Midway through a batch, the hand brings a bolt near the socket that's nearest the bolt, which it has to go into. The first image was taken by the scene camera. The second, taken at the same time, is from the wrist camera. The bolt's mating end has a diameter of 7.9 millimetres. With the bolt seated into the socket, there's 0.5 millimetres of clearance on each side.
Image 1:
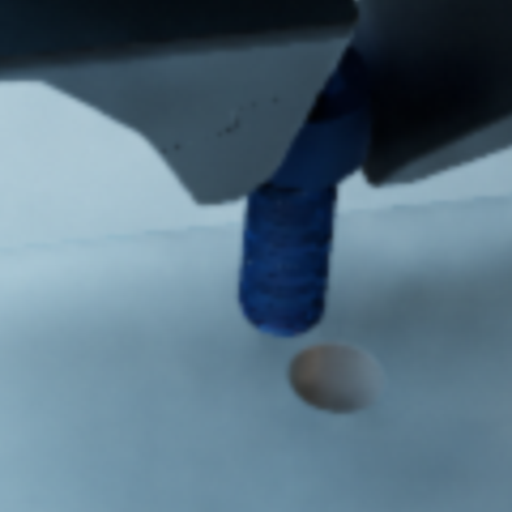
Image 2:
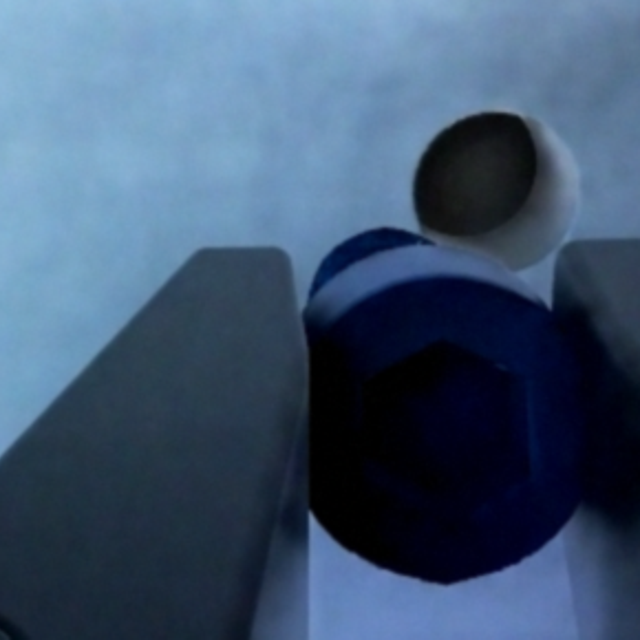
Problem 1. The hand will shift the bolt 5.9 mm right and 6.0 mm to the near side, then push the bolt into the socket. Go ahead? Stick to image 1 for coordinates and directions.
Not yet. That move goes the wrong way. Move the bolt 5.9 mm right and 6.0 mm to the far side. Then guide it straight in.
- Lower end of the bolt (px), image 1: (281, 305)
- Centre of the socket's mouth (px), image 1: (336, 376)
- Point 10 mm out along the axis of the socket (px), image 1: (346, 302)
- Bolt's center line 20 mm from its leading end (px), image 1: (296, 143)
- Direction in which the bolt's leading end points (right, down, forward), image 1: [0.03, 0.77, 0.63]
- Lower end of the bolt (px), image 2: (385, 304)
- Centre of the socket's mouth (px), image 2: (496, 192)
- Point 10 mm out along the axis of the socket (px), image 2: (523, 217)
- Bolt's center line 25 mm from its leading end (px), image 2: (436, 415)
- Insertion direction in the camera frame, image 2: [0.01, -0.05, 1.00]
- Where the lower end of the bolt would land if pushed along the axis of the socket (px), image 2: (359, 260)
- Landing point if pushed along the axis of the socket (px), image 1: (268, 412)
